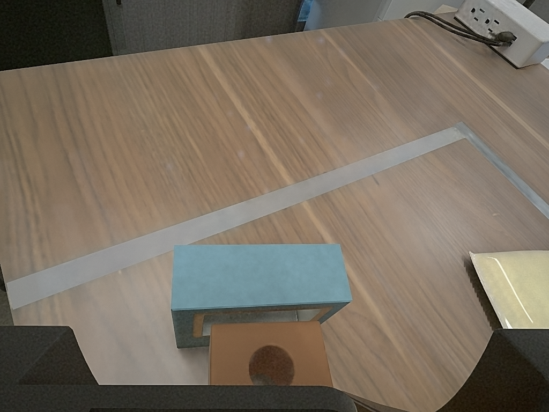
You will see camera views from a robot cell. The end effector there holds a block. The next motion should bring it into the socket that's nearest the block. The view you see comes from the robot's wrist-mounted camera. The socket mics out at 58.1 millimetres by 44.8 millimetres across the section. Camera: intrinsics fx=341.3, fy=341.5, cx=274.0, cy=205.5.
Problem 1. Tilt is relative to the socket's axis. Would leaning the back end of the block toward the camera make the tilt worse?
Yes
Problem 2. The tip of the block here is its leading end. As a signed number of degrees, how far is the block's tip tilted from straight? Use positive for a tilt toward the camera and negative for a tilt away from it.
-12°
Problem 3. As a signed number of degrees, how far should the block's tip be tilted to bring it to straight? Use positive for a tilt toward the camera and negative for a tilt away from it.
+12°
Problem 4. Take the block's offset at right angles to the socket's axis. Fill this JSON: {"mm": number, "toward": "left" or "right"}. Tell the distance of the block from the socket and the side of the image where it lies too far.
{"mm": 0.9, "toward": "right"}
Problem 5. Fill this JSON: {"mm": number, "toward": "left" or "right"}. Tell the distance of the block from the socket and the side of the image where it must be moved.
{"mm": 0.9, "toward": "left"}
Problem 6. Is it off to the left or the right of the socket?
right
